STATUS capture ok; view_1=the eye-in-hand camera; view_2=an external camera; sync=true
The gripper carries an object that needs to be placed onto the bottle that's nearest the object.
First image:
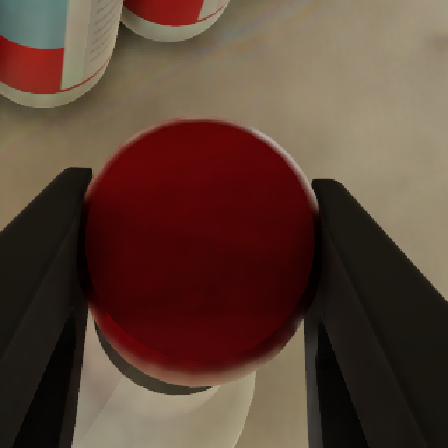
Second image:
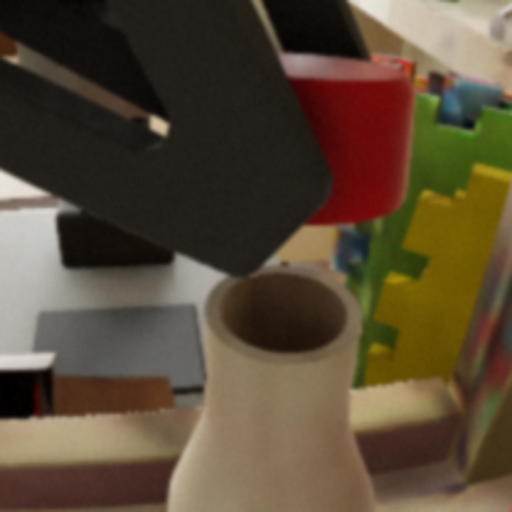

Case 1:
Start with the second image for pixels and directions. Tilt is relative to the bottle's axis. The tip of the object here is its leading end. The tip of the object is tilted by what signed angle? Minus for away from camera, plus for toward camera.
+9°
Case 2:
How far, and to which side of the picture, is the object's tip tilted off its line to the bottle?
2° to the right
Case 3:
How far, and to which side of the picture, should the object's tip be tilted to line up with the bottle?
2° to the left
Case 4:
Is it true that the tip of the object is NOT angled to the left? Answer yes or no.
yes
